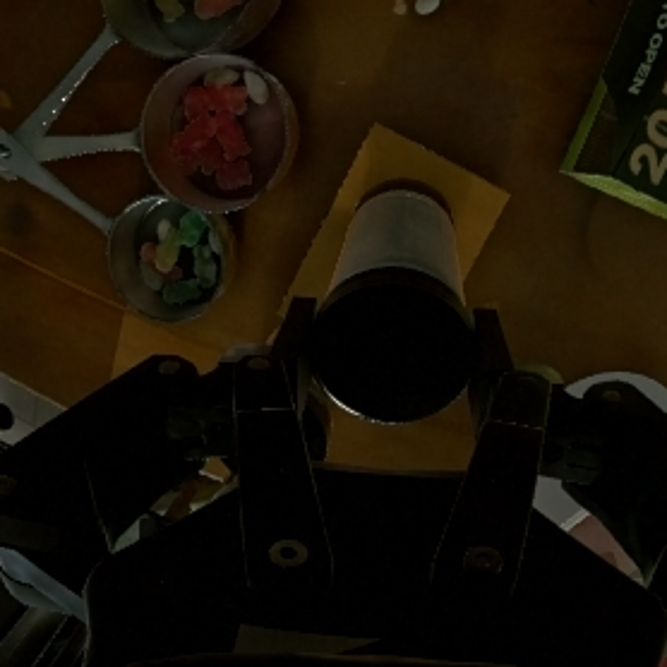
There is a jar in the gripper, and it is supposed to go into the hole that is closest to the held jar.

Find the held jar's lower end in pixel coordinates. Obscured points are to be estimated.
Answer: [401, 240]

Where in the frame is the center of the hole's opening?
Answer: [402, 231]

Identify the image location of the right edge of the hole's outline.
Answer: [455, 231]

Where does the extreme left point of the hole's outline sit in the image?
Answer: [349, 231]

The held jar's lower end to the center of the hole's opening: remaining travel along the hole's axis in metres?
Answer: Hard to tell from nearly end-on: about 0.000 to 0.013 m. A side view would settle it.

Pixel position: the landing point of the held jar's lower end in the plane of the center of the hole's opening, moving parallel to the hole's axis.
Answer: [401, 237]

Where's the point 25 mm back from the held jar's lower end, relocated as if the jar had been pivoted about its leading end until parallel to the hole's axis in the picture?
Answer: [399, 252]

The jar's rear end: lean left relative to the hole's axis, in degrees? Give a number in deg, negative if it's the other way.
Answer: 1

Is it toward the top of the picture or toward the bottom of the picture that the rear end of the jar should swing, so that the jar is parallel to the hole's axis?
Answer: Up

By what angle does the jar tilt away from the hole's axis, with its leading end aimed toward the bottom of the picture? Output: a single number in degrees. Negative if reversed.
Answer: -11

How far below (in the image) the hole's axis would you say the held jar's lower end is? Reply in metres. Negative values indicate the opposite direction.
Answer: 0.002

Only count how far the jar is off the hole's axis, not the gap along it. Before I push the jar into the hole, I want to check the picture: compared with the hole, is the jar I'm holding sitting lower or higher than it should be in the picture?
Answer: lower
